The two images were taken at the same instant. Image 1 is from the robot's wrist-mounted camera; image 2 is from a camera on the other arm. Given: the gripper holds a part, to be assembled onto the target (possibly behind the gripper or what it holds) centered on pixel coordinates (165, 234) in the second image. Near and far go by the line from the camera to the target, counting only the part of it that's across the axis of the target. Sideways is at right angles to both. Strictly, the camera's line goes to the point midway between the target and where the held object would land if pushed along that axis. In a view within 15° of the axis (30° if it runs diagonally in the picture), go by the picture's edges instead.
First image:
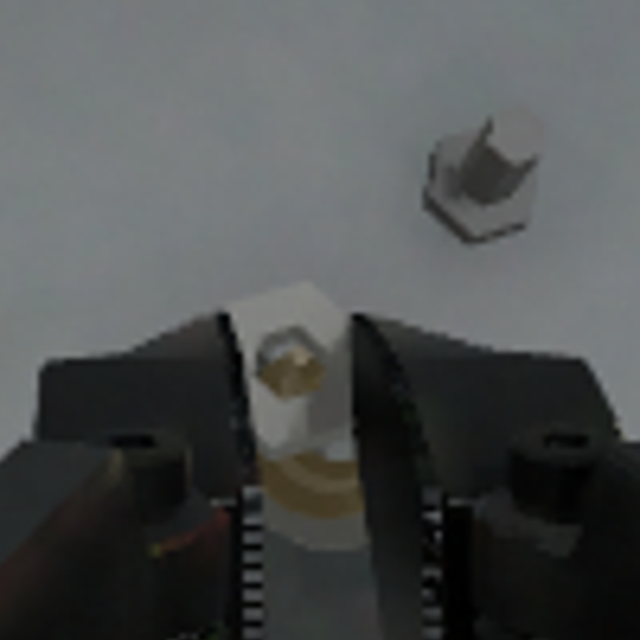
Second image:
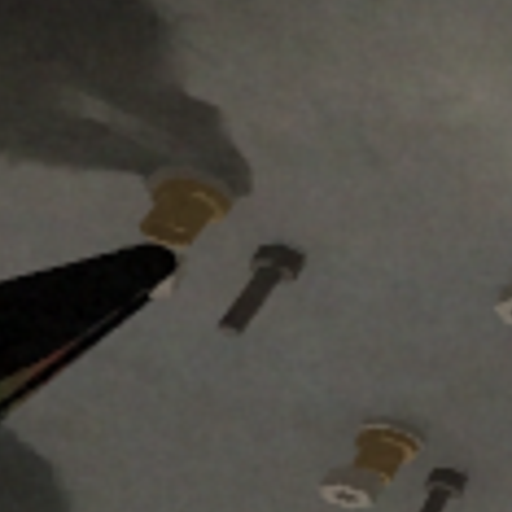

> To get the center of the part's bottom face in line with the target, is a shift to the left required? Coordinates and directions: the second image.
yes
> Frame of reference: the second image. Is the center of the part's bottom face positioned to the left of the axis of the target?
no
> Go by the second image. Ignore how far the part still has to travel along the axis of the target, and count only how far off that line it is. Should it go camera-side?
No.
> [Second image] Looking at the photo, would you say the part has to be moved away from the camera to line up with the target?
Yes
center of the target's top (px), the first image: x=337, y=415
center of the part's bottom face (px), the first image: x=287, y=378
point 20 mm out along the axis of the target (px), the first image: x=371, y=370
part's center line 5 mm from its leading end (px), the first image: x=290, y=363
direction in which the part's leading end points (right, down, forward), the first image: [0.03, 0.42, 0.91]
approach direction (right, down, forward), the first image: [-0.03, 0.36, 0.93]
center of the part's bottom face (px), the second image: x=154, y=259
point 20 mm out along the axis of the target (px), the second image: x=97, y=319
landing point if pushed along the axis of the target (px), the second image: x=180, y=227
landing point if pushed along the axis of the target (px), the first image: x=277, y=395
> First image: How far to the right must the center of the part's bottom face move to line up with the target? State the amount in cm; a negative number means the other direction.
0.47
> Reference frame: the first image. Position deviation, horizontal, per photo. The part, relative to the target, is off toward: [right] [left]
Left
